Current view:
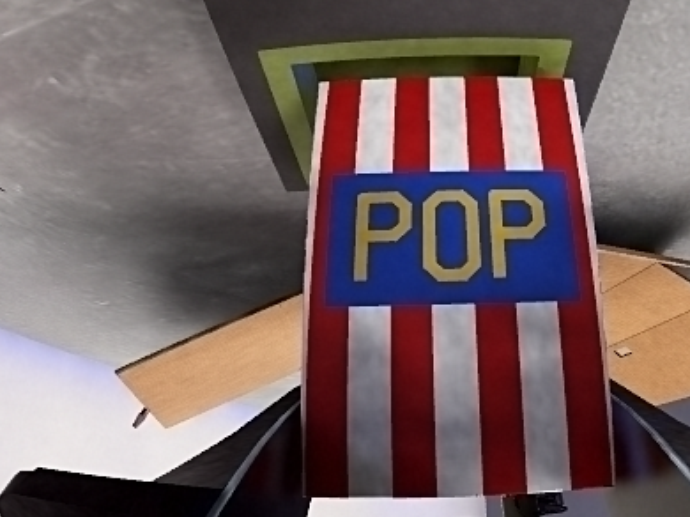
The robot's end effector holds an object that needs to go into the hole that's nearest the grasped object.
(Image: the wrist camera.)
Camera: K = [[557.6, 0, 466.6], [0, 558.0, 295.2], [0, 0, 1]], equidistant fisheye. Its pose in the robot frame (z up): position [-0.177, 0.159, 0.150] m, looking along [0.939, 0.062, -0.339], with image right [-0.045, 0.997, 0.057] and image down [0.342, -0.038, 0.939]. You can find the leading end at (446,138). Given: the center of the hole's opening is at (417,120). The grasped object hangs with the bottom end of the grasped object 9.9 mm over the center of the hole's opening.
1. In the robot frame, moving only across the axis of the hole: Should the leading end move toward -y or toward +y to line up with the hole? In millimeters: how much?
-y, 8.4 mm

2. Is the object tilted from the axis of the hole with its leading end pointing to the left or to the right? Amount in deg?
right, 1°

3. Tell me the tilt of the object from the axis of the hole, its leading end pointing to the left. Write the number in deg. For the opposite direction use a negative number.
-1

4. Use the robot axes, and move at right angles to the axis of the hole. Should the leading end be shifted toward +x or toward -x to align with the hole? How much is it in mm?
+x, 3.3 mm

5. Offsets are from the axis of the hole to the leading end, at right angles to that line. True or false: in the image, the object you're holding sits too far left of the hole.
False

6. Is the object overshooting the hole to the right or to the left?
right

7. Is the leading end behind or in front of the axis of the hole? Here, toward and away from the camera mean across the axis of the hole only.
in front

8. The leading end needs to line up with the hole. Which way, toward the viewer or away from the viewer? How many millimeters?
away, 3.2 mm

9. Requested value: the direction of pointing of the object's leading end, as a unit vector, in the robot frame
[0.00, 0.02, -1.00]

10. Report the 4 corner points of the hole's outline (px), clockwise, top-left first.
(290,64), (540,55), (515,167), (325,174)

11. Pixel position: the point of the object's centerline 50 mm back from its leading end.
(450,297)

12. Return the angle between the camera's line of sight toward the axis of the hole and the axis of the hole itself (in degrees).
52°

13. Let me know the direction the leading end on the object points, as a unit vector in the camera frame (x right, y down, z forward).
[-0.04, -0.94, 0.34]

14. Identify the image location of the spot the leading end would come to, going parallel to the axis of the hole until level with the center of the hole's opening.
(444,112)
